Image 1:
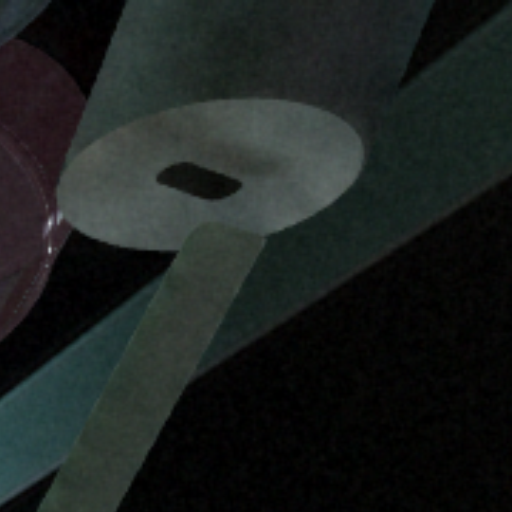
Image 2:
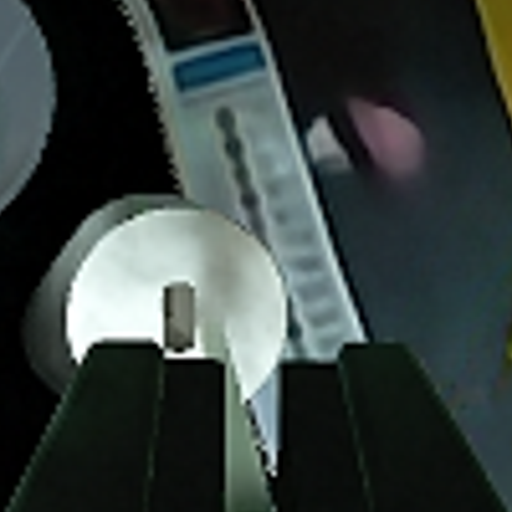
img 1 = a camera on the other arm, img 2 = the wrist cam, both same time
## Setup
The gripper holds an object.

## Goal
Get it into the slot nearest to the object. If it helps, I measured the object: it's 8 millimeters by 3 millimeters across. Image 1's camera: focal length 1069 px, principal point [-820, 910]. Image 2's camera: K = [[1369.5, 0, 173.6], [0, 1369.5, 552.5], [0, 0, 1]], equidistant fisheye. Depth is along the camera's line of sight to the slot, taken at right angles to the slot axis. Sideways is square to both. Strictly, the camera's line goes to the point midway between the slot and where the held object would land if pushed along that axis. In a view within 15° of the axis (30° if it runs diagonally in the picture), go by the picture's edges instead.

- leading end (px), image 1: [228, 234]
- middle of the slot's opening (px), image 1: [198, 181]
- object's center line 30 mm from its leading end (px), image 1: [94, 476]
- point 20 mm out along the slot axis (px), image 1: [134, 340]
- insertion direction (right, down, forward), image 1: [0.31, -0.95, -0.11]
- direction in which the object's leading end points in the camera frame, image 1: [0.36, -0.91, -0.22]
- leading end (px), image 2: [215, 351]
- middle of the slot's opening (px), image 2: [178, 317]
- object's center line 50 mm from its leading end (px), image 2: [226, 410]
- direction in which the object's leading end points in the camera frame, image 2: [0.01, -0.25, 0.97]
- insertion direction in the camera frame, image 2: [-0.11, -0.30, 0.95]
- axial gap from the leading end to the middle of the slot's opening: 7.4 mm
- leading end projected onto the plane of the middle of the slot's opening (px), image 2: [207, 342]
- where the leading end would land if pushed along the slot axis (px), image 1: [253, 172]
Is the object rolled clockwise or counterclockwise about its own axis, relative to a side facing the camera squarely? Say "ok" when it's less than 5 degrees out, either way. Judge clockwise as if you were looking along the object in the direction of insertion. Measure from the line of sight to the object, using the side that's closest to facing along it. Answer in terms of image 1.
clockwise
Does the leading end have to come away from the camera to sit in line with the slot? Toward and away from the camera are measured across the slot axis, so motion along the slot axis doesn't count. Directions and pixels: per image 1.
yes
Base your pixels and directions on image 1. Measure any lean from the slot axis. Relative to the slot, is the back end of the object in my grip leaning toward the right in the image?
No
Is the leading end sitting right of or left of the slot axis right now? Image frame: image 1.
right
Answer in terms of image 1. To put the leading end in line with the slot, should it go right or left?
left
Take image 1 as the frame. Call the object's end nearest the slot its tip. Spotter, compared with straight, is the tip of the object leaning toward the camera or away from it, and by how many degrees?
Toward the camera, 4°
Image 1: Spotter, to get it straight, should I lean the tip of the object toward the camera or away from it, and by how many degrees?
Away from the camera, 4°
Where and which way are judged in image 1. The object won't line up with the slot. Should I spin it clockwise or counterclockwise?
Spin it 10° clockwise.
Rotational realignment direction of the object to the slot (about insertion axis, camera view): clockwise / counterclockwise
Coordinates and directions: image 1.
clockwise
